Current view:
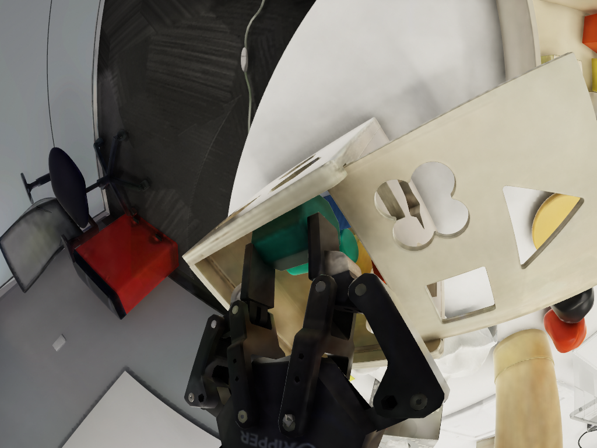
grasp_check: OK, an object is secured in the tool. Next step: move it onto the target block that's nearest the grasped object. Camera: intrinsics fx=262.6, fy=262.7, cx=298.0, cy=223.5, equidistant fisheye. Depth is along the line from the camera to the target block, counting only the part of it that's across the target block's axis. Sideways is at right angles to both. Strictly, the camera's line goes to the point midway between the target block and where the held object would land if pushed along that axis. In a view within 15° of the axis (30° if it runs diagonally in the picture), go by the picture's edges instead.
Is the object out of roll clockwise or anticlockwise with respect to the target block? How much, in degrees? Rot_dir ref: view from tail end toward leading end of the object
anticlockwise, 8.4 degrees
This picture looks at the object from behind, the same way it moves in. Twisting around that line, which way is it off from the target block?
Counterclockwise.
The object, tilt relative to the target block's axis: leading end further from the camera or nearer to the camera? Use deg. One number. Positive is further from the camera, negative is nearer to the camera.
5.7
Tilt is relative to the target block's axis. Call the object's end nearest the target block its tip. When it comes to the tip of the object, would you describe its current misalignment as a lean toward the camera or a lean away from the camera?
Away
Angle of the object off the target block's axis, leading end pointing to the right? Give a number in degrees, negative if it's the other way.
9.7
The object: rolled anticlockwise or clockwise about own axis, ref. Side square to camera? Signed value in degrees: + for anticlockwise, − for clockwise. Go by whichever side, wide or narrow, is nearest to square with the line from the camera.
-10.7
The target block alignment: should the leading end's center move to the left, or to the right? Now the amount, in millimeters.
right, 7.4 mm
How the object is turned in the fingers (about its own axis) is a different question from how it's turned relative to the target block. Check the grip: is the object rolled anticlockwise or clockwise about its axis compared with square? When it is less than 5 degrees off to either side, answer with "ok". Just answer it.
ok
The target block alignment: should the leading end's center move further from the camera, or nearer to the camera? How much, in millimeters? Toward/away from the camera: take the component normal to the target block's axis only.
further, 2.5 mm
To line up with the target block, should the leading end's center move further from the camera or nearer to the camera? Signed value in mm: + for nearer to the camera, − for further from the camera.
-2.5
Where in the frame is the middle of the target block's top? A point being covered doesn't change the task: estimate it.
(327, 215)
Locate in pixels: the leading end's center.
(309, 222)
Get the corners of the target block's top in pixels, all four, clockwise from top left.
(302, 202), (337, 192), (352, 228), (318, 235)
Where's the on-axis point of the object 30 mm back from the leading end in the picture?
(286, 239)
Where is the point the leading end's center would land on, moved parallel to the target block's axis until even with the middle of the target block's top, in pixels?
(320, 207)
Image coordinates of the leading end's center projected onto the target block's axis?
(317, 231)
